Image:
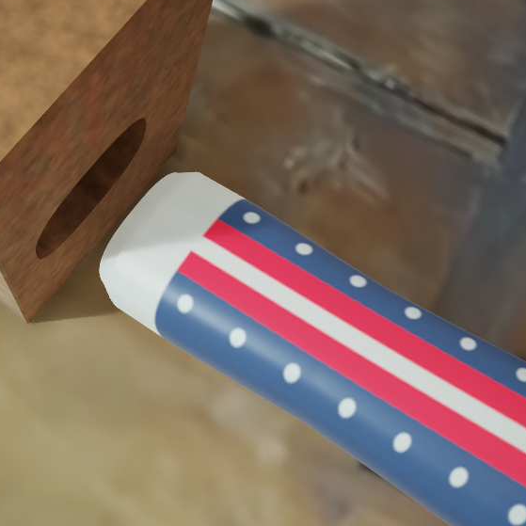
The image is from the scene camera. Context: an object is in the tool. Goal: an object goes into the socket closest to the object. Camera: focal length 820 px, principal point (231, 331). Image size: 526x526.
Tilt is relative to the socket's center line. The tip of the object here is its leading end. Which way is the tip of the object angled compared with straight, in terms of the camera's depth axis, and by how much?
Away from the camera, 19°

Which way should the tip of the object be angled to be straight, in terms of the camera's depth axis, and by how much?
Toward the camera, 19°

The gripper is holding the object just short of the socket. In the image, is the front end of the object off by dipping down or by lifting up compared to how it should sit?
down

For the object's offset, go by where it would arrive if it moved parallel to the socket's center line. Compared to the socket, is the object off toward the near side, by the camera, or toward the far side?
Toward the near side, 4 mm.

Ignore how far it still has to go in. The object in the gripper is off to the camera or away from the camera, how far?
To the camera, 4 mm.
